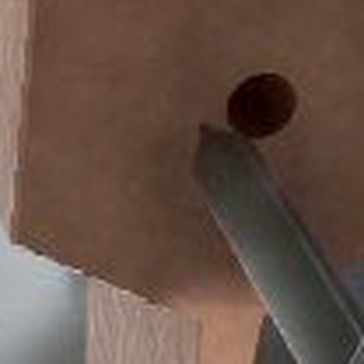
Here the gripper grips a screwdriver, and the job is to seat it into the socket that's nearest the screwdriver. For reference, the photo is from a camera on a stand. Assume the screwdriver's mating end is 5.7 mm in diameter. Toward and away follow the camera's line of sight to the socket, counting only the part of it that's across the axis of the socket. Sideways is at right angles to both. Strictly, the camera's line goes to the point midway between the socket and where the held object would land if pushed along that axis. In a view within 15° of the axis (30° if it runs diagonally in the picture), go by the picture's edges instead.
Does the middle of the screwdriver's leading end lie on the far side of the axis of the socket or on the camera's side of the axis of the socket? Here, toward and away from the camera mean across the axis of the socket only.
camera's side

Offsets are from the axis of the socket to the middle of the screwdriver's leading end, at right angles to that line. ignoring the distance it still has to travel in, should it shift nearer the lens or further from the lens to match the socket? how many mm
further from the lens, 5 mm

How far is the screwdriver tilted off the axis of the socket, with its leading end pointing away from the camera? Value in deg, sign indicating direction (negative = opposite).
-1

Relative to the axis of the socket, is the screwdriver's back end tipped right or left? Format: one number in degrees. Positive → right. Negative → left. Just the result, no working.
-1
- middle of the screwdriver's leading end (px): (200, 122)
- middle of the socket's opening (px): (261, 106)
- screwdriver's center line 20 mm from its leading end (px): (280, 256)
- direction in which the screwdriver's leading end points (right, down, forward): [-0.40, -0.42, 0.82]
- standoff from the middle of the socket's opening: 4 mm
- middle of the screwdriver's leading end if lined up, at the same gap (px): (278, 129)
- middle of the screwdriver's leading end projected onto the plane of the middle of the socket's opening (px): (185, 99)
